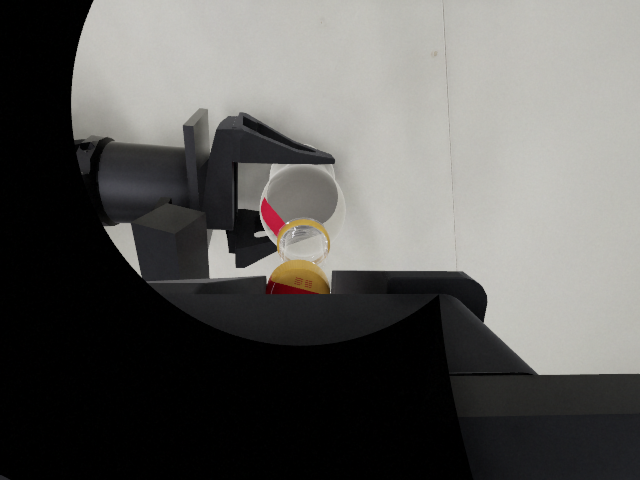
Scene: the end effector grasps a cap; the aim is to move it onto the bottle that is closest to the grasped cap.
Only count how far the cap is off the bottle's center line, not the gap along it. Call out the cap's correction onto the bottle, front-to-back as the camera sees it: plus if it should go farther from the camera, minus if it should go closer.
-2 mm
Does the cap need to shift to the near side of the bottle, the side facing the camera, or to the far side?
near
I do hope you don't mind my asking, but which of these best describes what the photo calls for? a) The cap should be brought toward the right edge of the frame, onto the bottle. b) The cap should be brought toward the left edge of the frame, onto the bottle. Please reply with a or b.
a
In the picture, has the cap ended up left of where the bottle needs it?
Yes
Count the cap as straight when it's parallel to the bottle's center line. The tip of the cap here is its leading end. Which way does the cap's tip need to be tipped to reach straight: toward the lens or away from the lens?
Toward the lens, by 17°.
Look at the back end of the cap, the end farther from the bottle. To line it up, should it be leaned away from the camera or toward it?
Away
